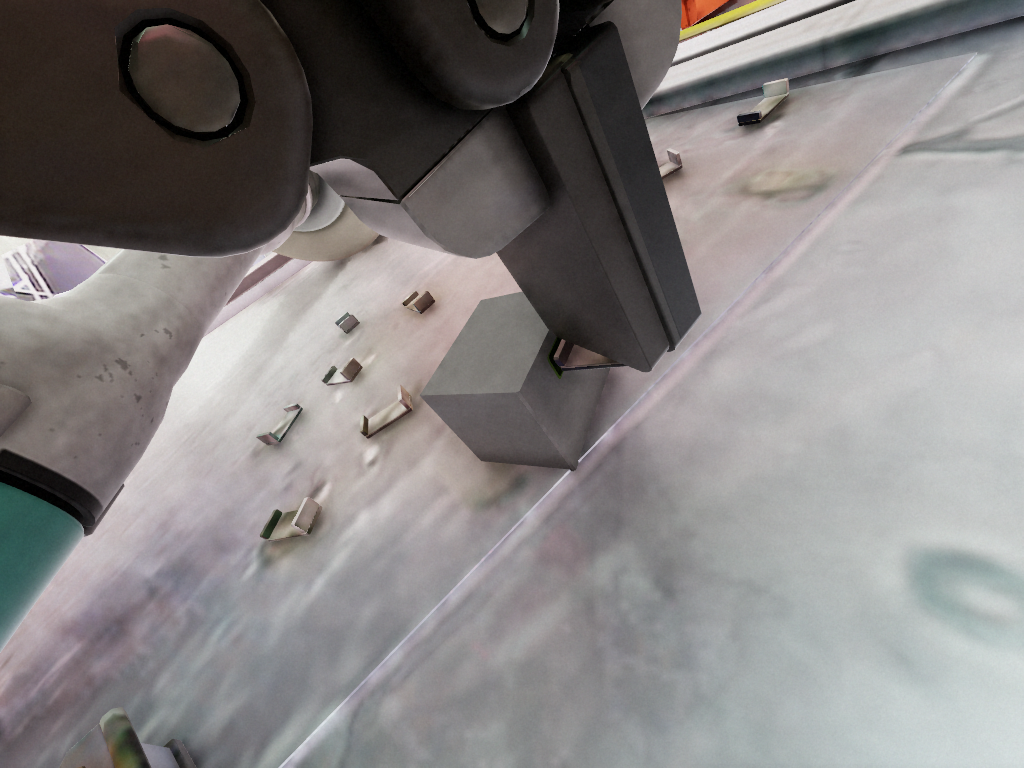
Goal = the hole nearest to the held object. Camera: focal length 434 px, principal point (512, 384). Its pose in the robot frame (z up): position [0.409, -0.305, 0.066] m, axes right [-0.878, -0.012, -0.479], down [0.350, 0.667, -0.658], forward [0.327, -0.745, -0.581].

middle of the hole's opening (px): (562, 348)
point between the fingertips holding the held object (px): (620, 328)
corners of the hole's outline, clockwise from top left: (565, 321), (575, 340), (560, 377), (548, 357)
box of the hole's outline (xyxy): [548, 321, 575, 377]
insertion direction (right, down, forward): [-0.79, 0.04, 0.61]
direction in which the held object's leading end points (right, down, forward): [-0.73, 0.04, 0.68]
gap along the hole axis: 2.6 mm
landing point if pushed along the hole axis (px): (552, 349)

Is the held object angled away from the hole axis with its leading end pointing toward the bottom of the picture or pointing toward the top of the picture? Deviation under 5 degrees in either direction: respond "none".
none

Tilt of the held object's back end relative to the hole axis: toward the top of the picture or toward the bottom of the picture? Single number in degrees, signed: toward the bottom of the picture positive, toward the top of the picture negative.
-0.8

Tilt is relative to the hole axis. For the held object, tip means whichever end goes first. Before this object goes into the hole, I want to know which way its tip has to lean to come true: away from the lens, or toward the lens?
Toward the lens

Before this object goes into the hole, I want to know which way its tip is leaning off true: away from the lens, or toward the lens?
Away from the lens

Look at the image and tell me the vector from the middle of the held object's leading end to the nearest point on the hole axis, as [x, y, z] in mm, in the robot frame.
[-1.1, -2.4, -2.3]

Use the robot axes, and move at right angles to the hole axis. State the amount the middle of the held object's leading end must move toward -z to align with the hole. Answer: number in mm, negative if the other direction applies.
2.3

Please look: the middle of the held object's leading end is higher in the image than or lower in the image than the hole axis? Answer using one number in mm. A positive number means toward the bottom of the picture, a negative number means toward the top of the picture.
0.0

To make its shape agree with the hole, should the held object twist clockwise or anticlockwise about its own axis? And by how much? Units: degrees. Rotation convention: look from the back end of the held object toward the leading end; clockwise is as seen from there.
2.8 degrees clockwise

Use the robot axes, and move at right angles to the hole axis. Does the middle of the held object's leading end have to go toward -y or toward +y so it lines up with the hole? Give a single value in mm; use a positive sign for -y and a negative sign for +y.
2.4

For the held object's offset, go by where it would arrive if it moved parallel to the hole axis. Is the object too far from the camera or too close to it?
Too close to the camera, by 3.5 mm.

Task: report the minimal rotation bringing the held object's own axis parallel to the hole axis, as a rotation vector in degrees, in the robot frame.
[-2, -4, 3]

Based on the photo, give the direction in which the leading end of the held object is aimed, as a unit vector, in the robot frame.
[0.88, -0.47, -0.07]
